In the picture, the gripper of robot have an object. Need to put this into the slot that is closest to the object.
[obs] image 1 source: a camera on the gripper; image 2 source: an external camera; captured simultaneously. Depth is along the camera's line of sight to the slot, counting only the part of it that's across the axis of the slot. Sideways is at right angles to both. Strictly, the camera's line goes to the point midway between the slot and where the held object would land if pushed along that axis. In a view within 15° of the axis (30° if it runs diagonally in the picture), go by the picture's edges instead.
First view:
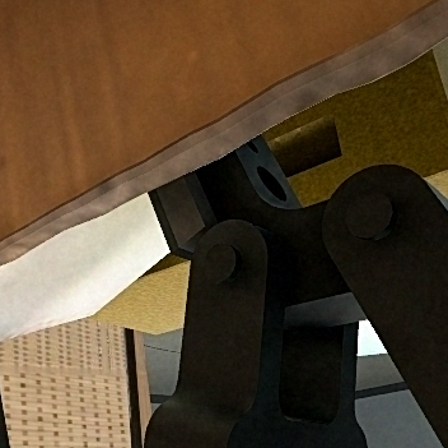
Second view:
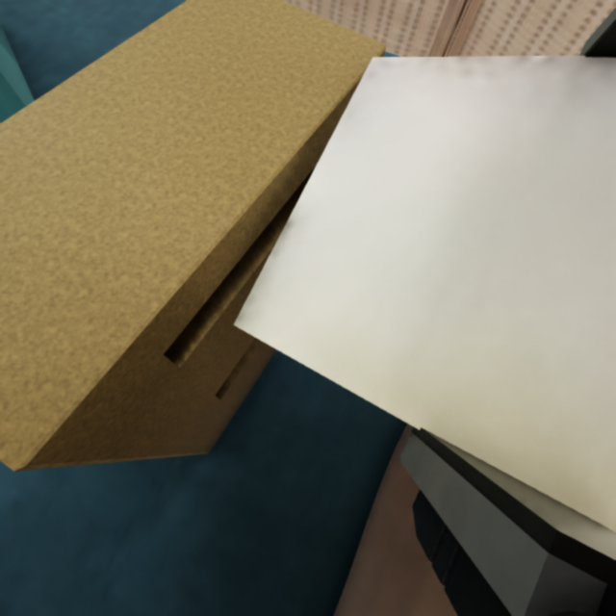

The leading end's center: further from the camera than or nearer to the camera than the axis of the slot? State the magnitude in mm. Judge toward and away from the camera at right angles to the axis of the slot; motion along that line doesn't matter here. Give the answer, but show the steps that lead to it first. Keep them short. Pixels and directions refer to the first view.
The first view: leading end at x=164, y=231, slot at x=209, y=188
The second view: leading end at x=314, y=198, slot at x=264, y=244
Let g be the gap along the axis, d the offset away from the first view's camera, and s the offset downward in the first view
s ≈ 16.2 mm
In the first view it looks 4.8 mm out along the axis: 0.63 g + 0.77 d - 0.06 s = 4.8
In the second view it looks 5.4 mm out along the axis: 0.94 g + 0.32 d - 0.12 s = 5.4
Solving: g = 7.3 mm, d = 1.5 mm
=> 1.5 mm further
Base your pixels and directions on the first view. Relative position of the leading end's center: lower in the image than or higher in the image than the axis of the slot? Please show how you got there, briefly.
Leading end at x=164, y=231, slot at x=209, y=188
Gap along the axis ≈ 7.3 mm
Pushed straight in, it lands at x=180, y=238
Its miss has a component of 58.0 px toward the bottom of the picture
Scale that way ≈ 3.58 px/mm
Offset = 58.0 / 3.58 = 16.2 mm
=> lower
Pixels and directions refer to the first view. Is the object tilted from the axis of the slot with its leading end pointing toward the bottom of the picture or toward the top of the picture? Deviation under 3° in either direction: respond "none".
up
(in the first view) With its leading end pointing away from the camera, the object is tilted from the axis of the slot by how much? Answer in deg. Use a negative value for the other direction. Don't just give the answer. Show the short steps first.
Leading end at x=164, y=231
30 mm back along its center line: x=100, y=237
If it were straight, that would be at x=89, y=199
The difference has a component of 20.9 px nearer to the camera
At about 2.84 px/mm, that's 20.9 / 2.84 = 7.4 mm
Its rear end leans asin(7.4 / 30) = 14° that way, so its leading end points further from the camera
=> 14
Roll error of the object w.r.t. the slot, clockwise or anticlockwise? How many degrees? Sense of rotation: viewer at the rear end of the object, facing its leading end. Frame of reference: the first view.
18° anticlockwise
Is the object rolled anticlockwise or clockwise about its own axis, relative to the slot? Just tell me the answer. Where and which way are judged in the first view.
anticlockwise
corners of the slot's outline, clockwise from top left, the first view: x=110, y=212, x=332, y=112, x=342, y=155, x=112, y=248
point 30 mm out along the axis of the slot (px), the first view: x=142, y=150
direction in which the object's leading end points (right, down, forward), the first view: [0.59, -0.09, 0.80]
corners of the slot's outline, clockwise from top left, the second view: x=334, y=142, x=328, y=174, x=179, y=368, x=163, y=354
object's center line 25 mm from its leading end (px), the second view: x=413, y=223
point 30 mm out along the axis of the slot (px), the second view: x=364, y=300
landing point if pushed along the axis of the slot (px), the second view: x=288, y=185
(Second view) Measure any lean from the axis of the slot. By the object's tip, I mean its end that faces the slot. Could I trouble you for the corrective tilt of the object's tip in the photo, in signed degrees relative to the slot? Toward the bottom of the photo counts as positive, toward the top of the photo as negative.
-9°
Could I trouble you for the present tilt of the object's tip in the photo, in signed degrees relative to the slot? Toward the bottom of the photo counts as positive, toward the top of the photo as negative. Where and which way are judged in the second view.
+9°
